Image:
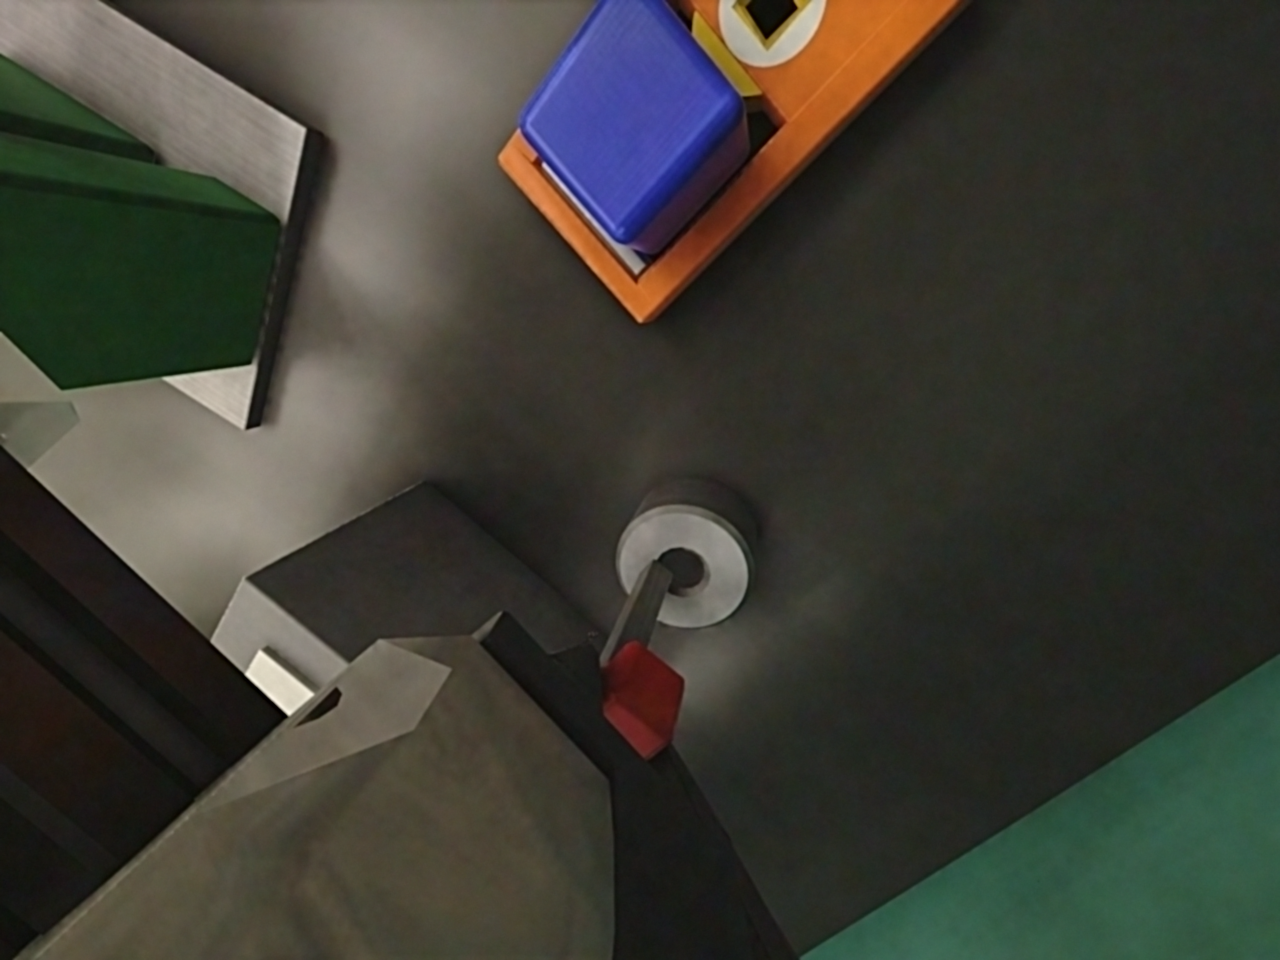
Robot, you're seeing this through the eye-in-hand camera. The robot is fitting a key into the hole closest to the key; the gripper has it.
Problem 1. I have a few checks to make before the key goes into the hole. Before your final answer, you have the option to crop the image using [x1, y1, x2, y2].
[560, 510, 720, 670]
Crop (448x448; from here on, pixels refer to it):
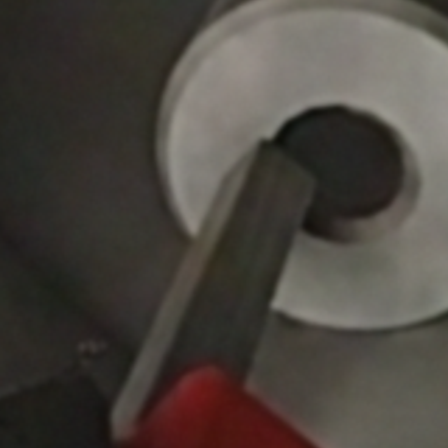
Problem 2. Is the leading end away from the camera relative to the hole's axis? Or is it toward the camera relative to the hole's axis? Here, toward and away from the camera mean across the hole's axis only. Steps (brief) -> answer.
Leading end at (270, 177), hole at (342, 175)
Gap along the axis ≈ 1.7 mm
Pushed straight in, it lands at (273, 169)
Its miss has a component of 19.1 px away from the camera
Scale that way ≈ 7.72 px/mm
Offset = 19.1 / 7.72 = 2.5 mm
So: Away
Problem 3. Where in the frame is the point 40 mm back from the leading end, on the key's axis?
(172, 414)
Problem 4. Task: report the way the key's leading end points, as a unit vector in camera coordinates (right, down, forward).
[0.24, -0.35, 0.91]
